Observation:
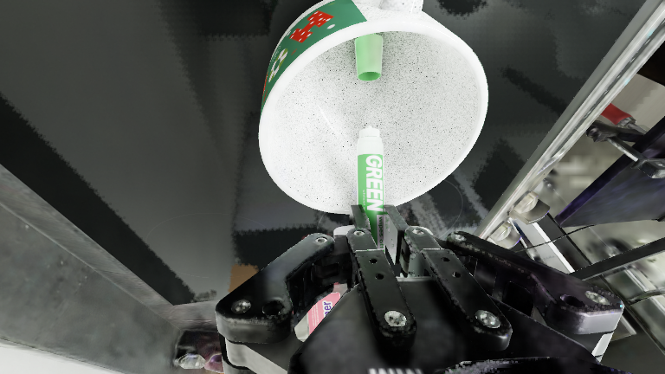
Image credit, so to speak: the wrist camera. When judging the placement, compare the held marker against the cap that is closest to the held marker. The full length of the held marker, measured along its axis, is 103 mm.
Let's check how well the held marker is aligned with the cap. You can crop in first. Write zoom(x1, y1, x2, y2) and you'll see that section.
zoom(260, 60, 440, 240)
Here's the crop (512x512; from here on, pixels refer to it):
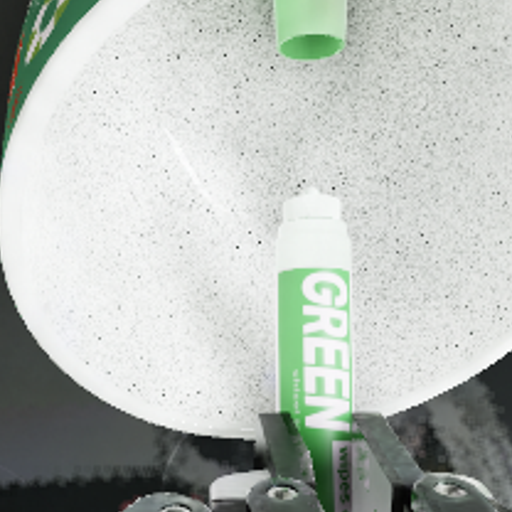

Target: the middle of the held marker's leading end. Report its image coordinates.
(311, 188)

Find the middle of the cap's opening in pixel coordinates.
(310, 47)

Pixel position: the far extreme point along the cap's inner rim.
(310, 59)

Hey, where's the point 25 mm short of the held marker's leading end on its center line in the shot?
(312, 291)

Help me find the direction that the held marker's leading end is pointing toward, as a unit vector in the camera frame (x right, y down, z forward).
[0.00, -1.00, 0.08]

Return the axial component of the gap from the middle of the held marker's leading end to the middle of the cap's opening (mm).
32

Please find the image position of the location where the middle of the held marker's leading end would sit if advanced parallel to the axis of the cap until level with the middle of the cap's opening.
(310, 55)

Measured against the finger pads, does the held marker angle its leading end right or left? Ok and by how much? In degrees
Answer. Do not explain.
0 degrees

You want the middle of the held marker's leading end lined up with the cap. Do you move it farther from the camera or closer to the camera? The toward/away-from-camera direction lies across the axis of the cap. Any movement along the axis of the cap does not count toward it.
Closer

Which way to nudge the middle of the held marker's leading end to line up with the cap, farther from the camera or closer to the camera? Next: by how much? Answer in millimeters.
5 mm closer

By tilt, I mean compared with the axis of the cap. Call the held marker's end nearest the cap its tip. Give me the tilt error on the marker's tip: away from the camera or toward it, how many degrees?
Away from the camera, 5°

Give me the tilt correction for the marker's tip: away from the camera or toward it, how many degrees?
Toward the camera, 5°

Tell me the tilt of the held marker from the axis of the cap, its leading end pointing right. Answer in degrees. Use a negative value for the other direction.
-1
